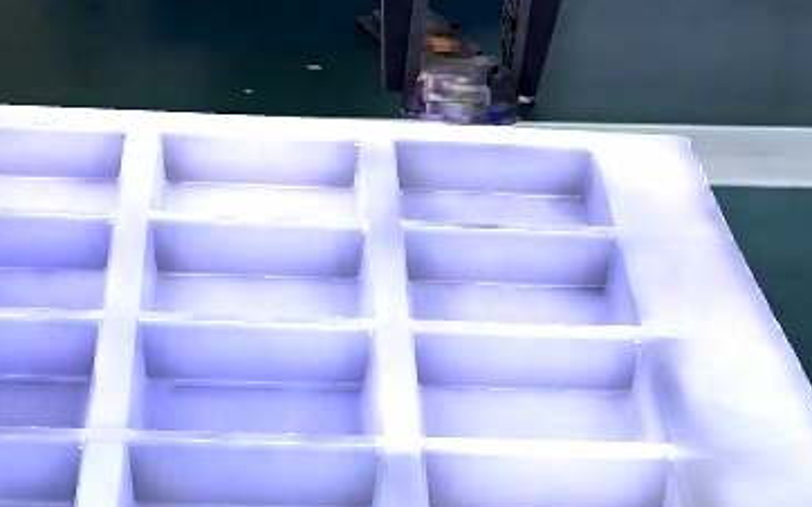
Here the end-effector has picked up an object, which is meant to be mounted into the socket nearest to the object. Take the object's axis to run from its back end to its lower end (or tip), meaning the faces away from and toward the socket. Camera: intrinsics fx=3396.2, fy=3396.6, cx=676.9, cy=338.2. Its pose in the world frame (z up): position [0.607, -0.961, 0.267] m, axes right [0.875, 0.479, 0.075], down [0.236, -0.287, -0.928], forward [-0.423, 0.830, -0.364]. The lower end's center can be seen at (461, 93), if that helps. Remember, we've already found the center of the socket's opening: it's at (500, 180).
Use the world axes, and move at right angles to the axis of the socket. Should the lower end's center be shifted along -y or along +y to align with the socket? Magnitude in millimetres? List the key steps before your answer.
Move right ≈ 10.0 mm, along [0.86, 0.51, 0.00]
Move to the far side ≈ -4.6 mm, along [-0.51, 0.86, 0.00]
y: 10.0 × 0.51 + -4.6 × 0.86 = 1.1 mm
=> +y, 1.1 mm
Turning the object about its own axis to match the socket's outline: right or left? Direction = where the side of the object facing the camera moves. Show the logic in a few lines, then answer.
Across its lower end, its midline runs from (403, 89) to (518, 98)
Matched to the socket, that would run from (403, 91) to (518, 96)
So it's rolled about 4° left
=> right
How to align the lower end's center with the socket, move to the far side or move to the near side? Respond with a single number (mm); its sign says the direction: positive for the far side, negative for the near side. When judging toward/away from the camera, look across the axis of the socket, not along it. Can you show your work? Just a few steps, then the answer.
Lower end at (461, 93), socket at (500, 180)
Gap along the axis ≈ 18.6 mm
Pushed straight in, it lands at (456, 171)
Its miss has a component of 6.5 px to the far side
Scale that way ≈ 1.42 px/mm
Offset = 6.5 / 1.42 = 4.6 mm
=> -4.6
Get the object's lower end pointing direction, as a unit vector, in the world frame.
[-0.02, 0.01, -1.00]
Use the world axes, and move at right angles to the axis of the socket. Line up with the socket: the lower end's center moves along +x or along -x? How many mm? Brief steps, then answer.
Move right ≈ 10.0 mm, along [0.86, 0.51, 0.00]
Move to the far side ≈ -4.6 mm, along [-0.51, 0.86, 0.00]
x: 10.0 × 0.86 + -4.6 × -0.51 = 10.9 mm
=> +x, 10.9 mm
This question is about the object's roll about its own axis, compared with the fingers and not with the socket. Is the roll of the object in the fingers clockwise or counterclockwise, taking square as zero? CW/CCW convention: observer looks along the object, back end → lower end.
clockwise
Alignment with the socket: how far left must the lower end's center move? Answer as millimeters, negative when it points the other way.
-10.0
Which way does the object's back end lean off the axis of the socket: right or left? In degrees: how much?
right, 1 deg
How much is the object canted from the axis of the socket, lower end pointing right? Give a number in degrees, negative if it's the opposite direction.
-1
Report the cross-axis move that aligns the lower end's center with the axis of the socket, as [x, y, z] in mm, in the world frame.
[10.9, 1.2, 0.0]
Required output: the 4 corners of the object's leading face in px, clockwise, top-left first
(405, 62), (518, 70), (518, 127), (400, 118)
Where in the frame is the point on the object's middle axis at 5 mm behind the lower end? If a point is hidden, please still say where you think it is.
(462, 73)
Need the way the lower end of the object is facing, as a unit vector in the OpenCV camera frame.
[-0.09, 0.92, 0.39]
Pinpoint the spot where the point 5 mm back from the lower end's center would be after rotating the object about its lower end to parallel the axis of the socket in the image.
(462, 72)
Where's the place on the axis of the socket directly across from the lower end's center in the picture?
(504, 102)
